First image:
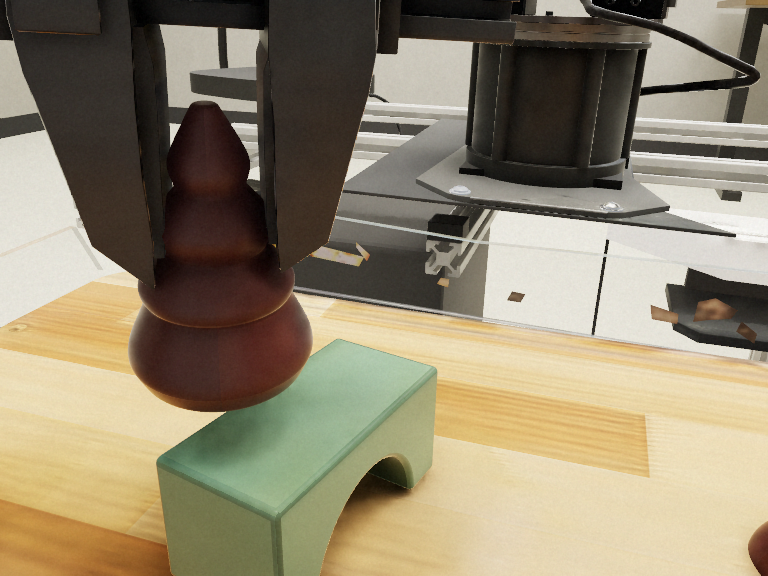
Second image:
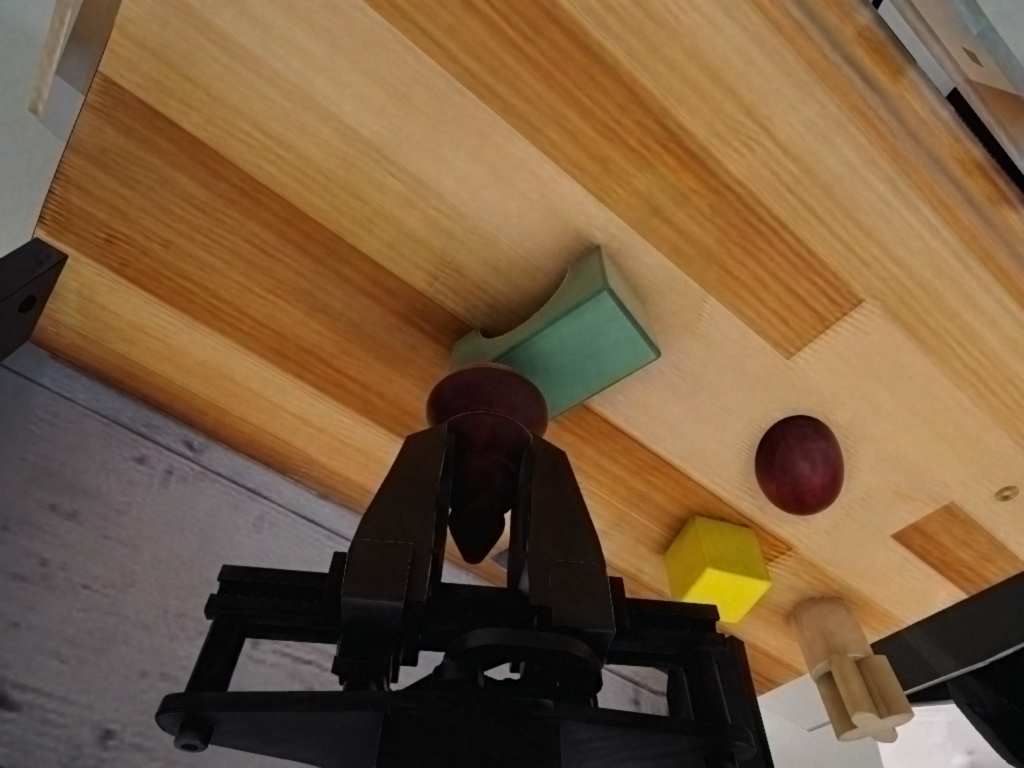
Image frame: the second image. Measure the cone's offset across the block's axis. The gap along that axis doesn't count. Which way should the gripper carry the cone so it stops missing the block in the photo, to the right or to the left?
It should carry it to the right.
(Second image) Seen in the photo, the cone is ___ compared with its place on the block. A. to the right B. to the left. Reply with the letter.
B
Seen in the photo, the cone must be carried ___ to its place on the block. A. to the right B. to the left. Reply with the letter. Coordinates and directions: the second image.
A
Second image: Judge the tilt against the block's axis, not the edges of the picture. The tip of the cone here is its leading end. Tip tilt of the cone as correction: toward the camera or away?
As correction, the tip should be tilted 7° away from the camera.
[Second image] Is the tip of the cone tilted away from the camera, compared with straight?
No
